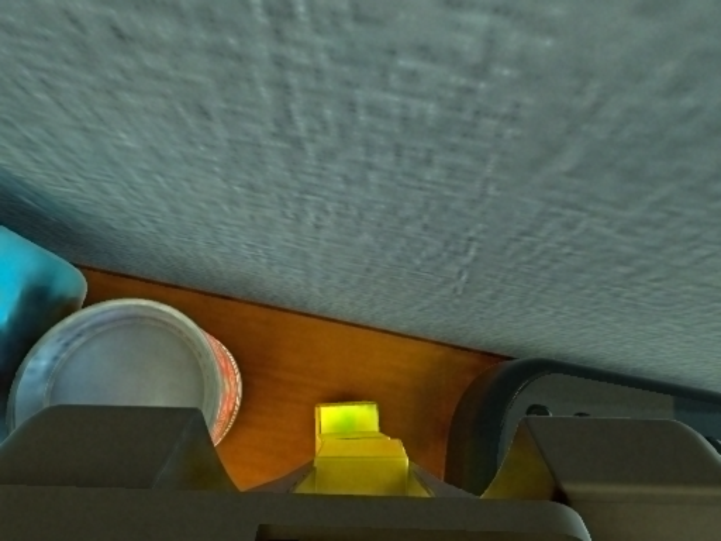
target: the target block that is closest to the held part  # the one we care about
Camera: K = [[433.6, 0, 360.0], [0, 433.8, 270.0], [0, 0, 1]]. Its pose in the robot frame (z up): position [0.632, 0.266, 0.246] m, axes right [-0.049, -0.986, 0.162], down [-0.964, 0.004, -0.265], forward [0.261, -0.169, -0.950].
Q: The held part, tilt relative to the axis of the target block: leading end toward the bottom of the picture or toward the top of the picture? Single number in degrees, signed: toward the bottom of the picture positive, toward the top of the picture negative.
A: -5

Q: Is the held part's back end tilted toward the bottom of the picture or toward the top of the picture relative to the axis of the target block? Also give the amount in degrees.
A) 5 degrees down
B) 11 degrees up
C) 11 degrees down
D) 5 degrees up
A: A

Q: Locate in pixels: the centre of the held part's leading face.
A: (362, 479)

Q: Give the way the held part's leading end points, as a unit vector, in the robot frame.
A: [0.08, -0.18, -0.98]

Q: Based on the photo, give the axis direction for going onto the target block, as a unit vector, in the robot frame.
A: [0.00, 0.00, -1.00]

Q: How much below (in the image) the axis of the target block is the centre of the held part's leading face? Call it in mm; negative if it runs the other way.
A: -2.3

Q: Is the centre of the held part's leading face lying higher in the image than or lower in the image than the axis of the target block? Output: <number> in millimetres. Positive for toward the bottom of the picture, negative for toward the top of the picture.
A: -2.3

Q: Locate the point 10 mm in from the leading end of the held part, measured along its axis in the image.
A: (362, 487)

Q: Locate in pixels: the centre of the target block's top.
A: (357, 478)

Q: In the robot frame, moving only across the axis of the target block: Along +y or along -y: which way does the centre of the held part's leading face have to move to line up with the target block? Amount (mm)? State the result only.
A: 0.3 mm -y

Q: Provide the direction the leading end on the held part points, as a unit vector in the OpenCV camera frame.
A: [0.01, 0.19, 0.98]

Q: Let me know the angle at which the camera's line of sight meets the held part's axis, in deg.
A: 15

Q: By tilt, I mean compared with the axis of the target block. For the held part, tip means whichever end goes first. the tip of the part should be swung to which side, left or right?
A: left

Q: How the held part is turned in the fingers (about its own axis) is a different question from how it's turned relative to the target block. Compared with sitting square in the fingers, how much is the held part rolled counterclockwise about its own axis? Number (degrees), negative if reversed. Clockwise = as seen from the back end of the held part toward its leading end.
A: 1

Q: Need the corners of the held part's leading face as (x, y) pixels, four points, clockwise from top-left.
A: (322, 438), (401, 438), (403, 521), (321, 521)

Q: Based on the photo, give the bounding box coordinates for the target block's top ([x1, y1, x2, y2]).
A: [320, 435, 395, 525]

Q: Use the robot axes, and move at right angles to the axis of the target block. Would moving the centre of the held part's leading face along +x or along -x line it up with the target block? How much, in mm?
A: 2.3 mm -x

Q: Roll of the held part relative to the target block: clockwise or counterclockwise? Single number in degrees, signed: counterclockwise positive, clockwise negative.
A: -2

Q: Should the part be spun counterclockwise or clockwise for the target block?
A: Counterclockwise

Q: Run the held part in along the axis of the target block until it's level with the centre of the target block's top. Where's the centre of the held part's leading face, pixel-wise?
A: (356, 472)
